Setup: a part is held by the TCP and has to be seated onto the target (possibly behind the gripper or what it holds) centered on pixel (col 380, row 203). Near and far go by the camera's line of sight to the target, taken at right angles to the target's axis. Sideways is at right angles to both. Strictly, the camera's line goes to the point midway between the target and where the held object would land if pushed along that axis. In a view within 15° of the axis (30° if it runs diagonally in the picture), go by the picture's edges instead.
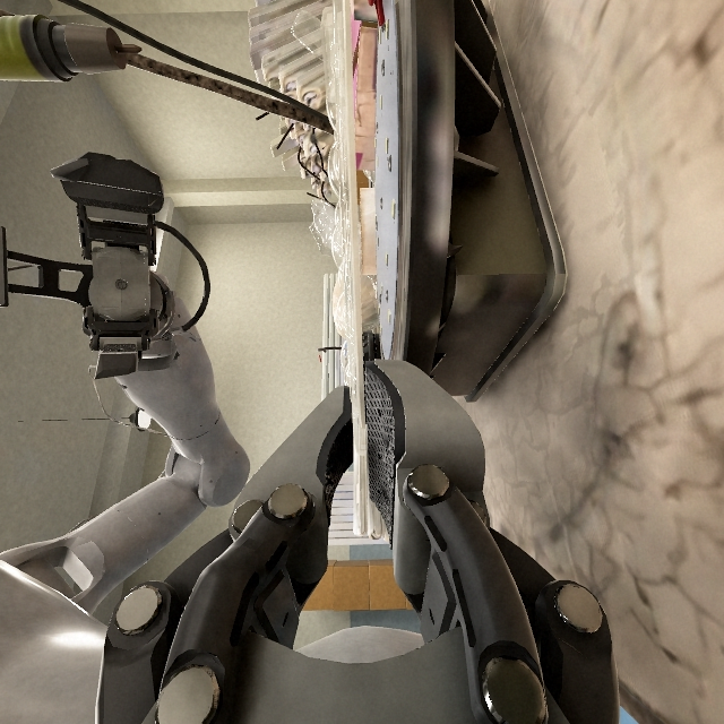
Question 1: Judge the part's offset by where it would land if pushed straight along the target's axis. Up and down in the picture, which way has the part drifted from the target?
Down

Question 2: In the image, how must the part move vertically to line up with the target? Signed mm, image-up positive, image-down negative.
+15.8 mm

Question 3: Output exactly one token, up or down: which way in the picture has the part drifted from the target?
down
